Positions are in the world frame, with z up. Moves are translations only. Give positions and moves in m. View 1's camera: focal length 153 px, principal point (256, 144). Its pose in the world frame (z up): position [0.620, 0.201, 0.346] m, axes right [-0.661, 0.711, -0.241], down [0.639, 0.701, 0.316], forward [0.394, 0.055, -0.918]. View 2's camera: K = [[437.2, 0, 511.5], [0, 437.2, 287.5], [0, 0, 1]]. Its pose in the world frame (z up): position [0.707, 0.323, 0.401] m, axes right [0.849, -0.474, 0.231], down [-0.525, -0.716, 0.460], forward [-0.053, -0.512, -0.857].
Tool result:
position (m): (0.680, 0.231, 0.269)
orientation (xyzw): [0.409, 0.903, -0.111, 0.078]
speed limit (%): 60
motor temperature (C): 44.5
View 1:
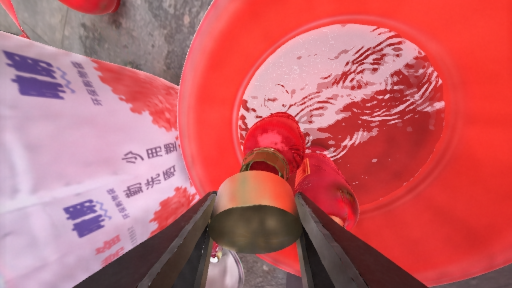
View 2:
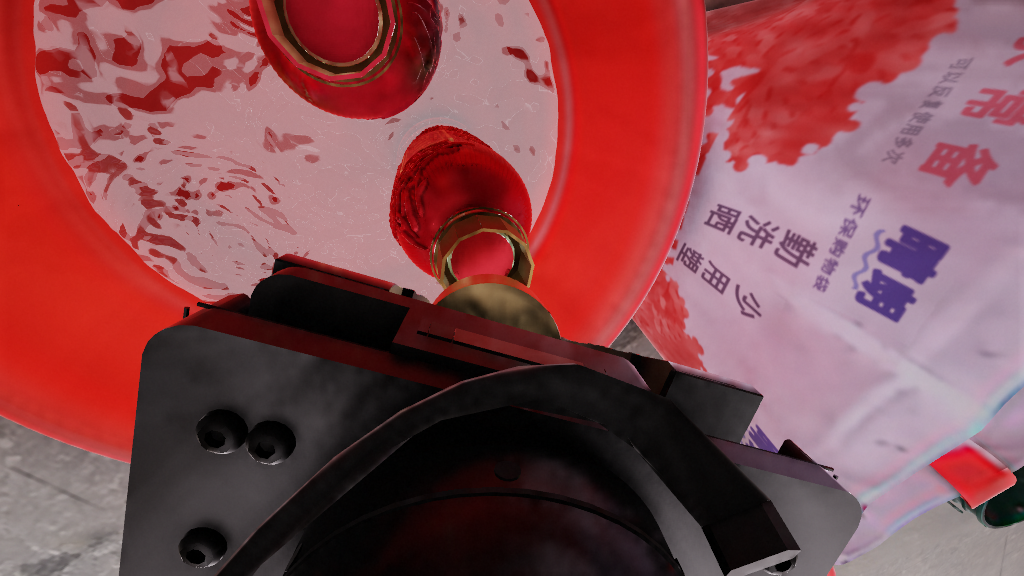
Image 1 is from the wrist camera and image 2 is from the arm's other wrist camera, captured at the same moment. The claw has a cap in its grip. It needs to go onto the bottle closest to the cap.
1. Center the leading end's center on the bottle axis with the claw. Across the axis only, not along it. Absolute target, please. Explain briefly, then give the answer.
Now at (0.680, 0.231, 0.269)
Move by (0.010, 0.004, 0.000)
x: 0.680 + 0.010 = 0.690
y: 0.231 + 0.004 = 0.235
z: 0.269 + 0.000 = 0.269
Answer: (0.690, 0.235, 0.269)
